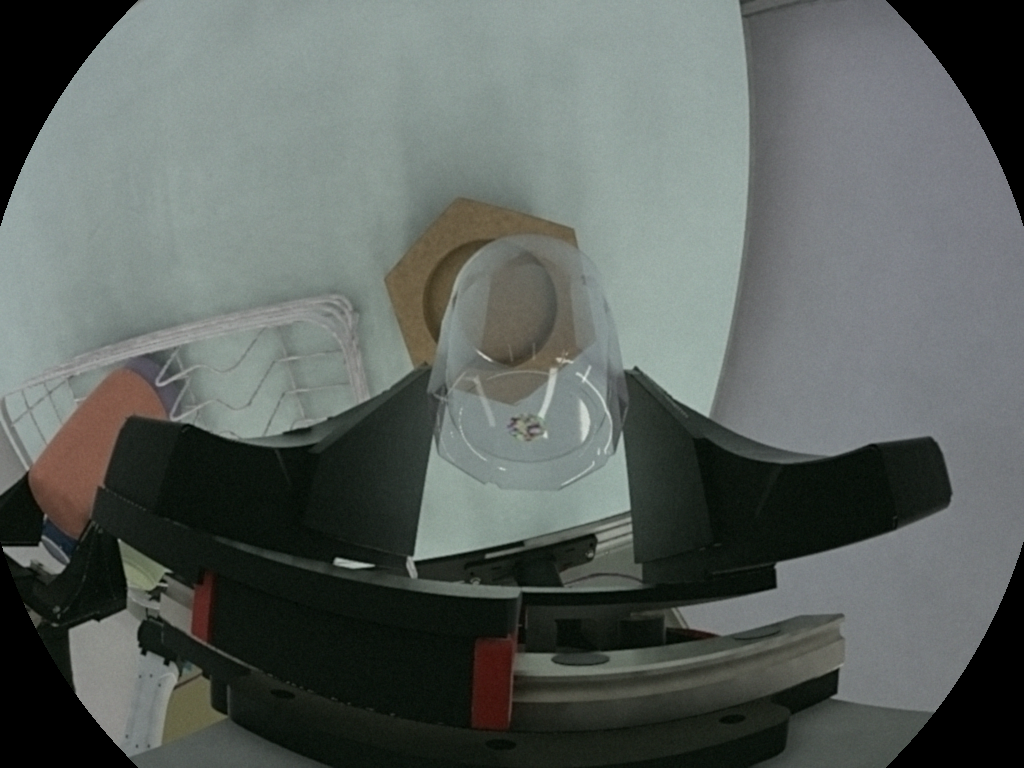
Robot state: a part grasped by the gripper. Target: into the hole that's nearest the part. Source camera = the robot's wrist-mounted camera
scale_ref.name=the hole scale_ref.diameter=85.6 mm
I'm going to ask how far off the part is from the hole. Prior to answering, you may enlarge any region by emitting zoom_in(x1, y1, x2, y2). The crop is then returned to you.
zoom_in(370, 120, 760, 510)
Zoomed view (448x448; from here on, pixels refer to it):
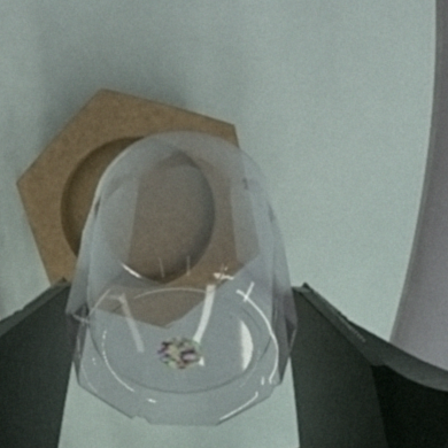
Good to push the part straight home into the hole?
No. Tilt the part's rear end 12.7° toward the top of the picture, pivoting on its leading end. Move the part 27.1 mm left and 7.9 mm toward the bottom of the picture. Then guide it straight in.
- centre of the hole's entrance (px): [135, 215]
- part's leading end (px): [183, 216]
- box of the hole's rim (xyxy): [60, 136, 215, 288]
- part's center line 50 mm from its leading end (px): [181, 278]
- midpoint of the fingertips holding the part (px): [181, 274]
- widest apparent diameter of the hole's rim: 156 px
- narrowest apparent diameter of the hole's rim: 150 px
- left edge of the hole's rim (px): [60, 215]
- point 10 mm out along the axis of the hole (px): [133, 219]
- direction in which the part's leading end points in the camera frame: [0.06, -0.61, 0.79]
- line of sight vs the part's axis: 25.9°
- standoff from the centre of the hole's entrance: 34.6 mm
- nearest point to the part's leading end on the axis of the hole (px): [125, 232]
